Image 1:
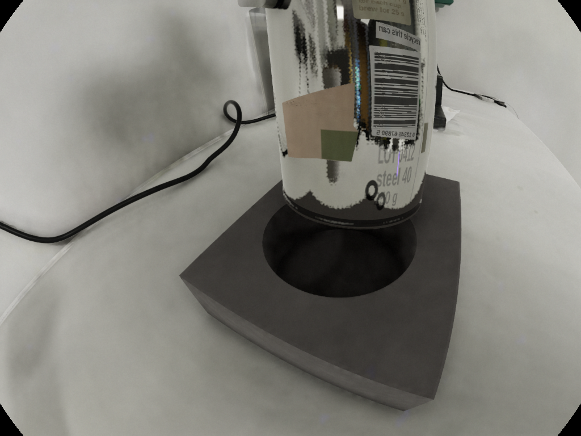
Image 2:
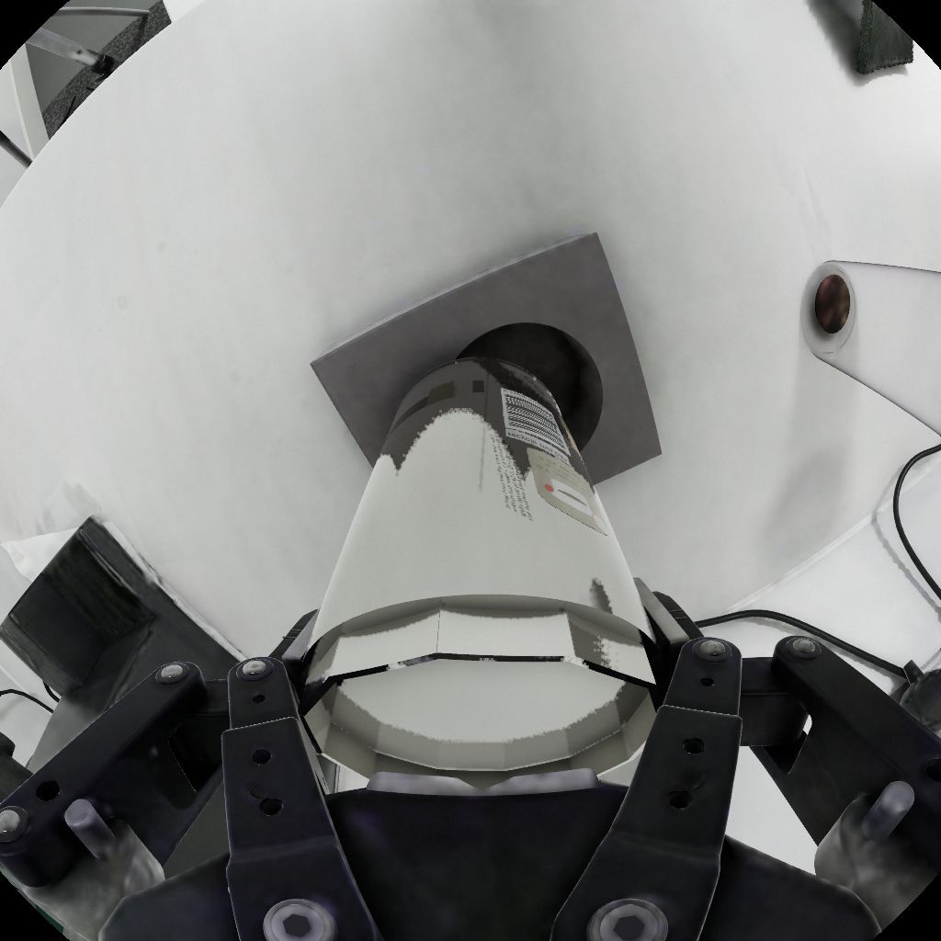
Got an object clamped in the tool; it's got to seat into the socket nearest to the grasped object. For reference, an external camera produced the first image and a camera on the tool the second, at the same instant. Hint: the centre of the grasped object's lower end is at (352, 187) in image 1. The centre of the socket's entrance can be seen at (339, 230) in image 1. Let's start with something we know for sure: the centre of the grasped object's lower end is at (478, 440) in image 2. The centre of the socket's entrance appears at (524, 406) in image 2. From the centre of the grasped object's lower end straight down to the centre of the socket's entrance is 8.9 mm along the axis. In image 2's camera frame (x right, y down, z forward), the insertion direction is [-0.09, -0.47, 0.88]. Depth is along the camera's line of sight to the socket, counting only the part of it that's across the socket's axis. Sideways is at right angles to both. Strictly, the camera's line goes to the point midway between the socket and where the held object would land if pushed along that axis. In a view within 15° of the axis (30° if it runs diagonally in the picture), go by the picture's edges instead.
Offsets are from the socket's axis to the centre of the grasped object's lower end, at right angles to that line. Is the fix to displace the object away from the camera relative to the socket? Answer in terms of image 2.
No
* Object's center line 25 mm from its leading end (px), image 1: (354, 141)
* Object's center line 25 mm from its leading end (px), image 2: (479, 469)
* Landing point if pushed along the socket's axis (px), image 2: (476, 432)
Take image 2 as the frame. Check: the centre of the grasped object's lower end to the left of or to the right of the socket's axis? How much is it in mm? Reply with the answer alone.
Left, 24 mm
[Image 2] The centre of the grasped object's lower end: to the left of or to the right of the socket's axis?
Left
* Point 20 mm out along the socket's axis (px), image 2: (534, 422)
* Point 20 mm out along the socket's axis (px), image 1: (338, 194)
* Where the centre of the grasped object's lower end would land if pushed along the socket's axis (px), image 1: (352, 201)
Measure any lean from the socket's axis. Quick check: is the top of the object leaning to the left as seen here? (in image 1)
No.
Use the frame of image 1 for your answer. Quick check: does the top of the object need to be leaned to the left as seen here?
Yes.
